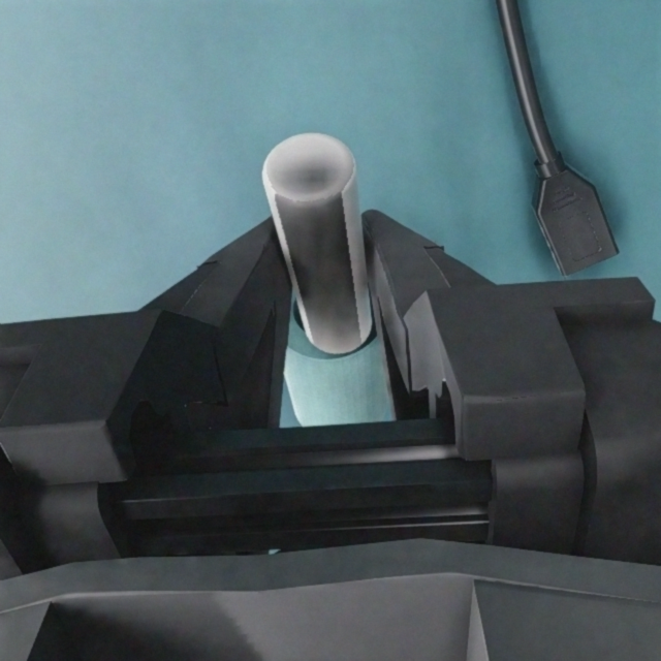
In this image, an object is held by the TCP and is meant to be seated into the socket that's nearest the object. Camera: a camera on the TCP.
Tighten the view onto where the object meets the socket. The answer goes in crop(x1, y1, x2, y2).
crop(170, 160, 460, 450)
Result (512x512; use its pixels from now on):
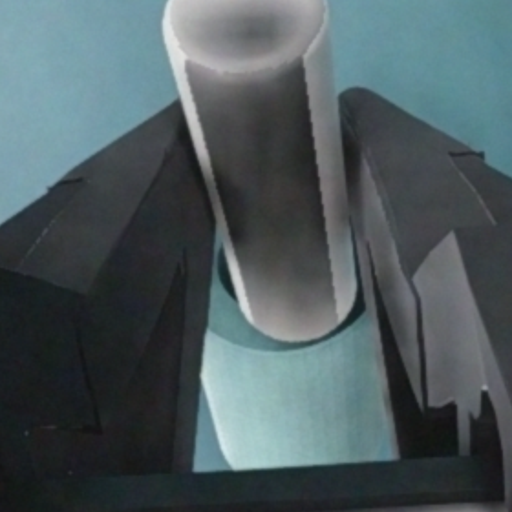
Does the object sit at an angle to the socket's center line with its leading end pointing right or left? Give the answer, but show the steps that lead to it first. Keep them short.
Leading end at (297, 293)
50 mm back along its center line: (258, 64)
If it were straight, that would be at (269, 43)
The difference has a component of 13.3 px left
At about 9.81 px/mm, that's 13.3 / 9.81 = 1.4 mm
Its back end leans asin(1.4 / 50) = 2° that way, so its leading end points right
Final answer: right
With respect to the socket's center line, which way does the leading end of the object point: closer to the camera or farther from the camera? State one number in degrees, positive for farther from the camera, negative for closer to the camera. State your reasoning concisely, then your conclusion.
Leading end at (297, 293)
50 mm back along its center line: (258, 64)
If it were straight, that would be at (269, 43)
The difference has a component of 18.4 px closer to the camera
At about 7.39 px/mm, that's 18.4 / 7.39 = 2.5 mm
Its back end leans asin(2.5 / 50) = 3° that way, so its leading end points farther from the camera
Final answer: 3
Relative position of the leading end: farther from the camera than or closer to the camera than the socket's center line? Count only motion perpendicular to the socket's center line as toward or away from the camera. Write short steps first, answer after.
Leading end at (297, 293), socket at (279, 260)
Gap along the axis ≈ 1.3 mm
Pushed straight in, it lands at (298, 298)
Its miss has a component of 39.9 px closer to the camera
Scale that way ≈ 6.09 px/mm
Offset = 39.9 / 6.09 = 6.6 mm
Final answer: closer
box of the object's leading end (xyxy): [240, 243, 356, 345]
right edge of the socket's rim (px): (342, 252)
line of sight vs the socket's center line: 33 deg
